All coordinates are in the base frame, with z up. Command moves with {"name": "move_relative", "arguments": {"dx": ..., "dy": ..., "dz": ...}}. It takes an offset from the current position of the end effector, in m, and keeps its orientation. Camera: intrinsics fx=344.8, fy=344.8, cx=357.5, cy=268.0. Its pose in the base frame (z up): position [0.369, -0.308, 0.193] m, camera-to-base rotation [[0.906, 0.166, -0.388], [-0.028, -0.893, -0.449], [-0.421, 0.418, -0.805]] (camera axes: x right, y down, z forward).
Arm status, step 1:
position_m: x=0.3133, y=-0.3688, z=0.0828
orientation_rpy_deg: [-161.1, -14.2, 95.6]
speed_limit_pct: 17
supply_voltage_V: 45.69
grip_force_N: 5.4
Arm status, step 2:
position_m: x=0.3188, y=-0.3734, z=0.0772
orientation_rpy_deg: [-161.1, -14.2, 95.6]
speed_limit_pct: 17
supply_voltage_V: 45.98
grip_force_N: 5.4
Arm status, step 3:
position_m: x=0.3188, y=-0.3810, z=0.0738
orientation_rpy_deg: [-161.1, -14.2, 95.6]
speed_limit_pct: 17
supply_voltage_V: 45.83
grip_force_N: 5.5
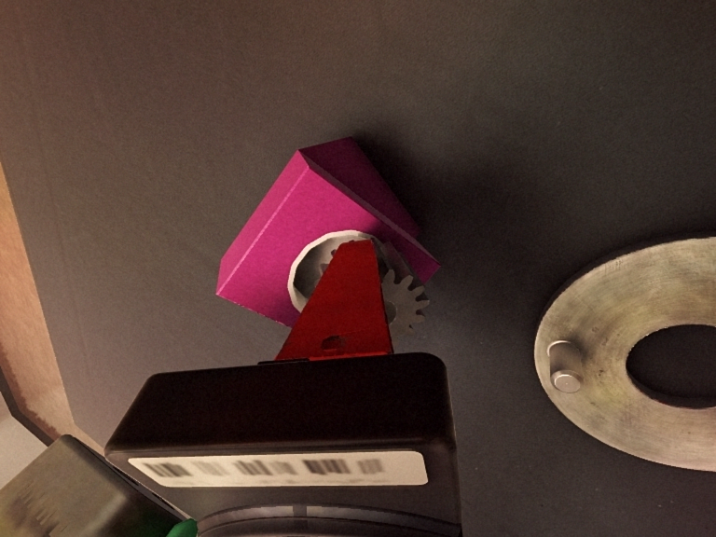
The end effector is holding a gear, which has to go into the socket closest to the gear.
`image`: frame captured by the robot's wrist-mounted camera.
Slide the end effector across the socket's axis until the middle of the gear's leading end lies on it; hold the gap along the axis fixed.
{"name": "move_relative", "arguments": {"dx": -0.0057, "dy": -0.0027, "dz": 0.0046}}
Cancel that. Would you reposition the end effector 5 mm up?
{"name": "move_relative", "arguments": {"dx": 0.0000, "dy": 0.0000, "dz": 0.0050}}
